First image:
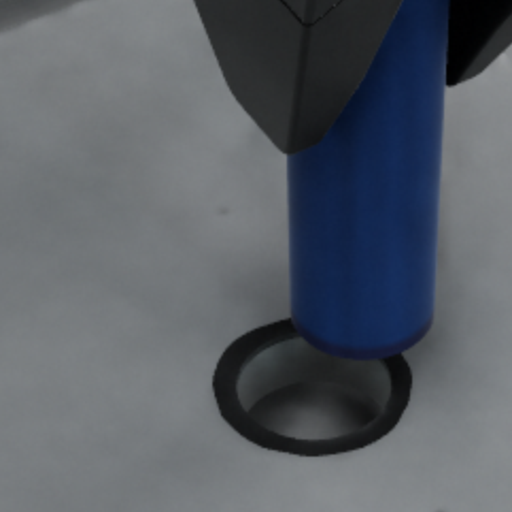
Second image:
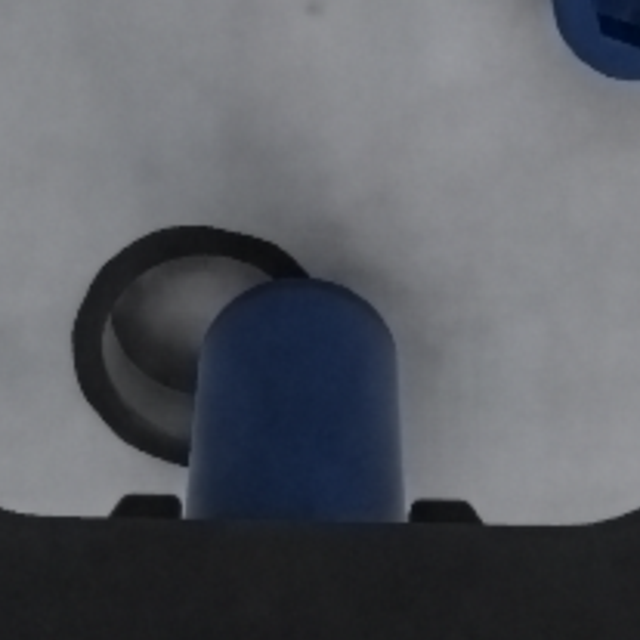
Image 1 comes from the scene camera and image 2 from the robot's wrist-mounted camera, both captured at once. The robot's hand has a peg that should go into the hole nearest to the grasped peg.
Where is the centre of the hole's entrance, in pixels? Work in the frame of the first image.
(314, 383)

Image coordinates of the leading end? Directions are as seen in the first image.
(362, 312)

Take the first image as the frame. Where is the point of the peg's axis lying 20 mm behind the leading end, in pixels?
(363, 173)

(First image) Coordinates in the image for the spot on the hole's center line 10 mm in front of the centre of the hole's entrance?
(312, 317)

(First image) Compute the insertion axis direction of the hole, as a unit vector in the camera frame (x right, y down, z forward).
[-0.07, 0.69, 0.72]

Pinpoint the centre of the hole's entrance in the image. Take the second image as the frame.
(205, 349)

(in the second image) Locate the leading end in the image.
(298, 364)

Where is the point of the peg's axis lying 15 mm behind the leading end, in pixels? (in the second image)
(296, 458)

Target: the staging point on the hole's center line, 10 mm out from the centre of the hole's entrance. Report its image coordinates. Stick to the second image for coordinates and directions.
(199, 407)

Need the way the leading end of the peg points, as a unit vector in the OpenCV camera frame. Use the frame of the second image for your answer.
[-0.02, -0.30, 0.95]

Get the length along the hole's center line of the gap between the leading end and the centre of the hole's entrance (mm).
5.3

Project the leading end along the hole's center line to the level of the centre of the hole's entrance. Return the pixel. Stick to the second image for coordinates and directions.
(299, 334)

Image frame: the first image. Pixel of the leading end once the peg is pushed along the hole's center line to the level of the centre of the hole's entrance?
(362, 346)

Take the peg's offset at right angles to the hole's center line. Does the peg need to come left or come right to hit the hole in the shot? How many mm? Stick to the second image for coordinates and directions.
Left, 7.7 mm

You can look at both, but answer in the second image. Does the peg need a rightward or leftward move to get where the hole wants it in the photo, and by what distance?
Leftward, 7.7 mm

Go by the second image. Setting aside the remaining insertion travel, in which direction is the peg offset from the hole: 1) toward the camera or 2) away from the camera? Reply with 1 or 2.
1

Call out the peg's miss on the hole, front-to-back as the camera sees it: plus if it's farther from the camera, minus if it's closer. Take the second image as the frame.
-1.9 mm

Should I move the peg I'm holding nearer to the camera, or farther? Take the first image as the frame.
I should move it nearer.

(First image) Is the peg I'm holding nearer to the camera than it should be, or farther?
It's farther than it should be.

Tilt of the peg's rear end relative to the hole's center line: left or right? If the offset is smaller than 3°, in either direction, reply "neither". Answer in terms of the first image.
neither

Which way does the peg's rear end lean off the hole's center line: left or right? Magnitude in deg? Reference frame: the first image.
0°
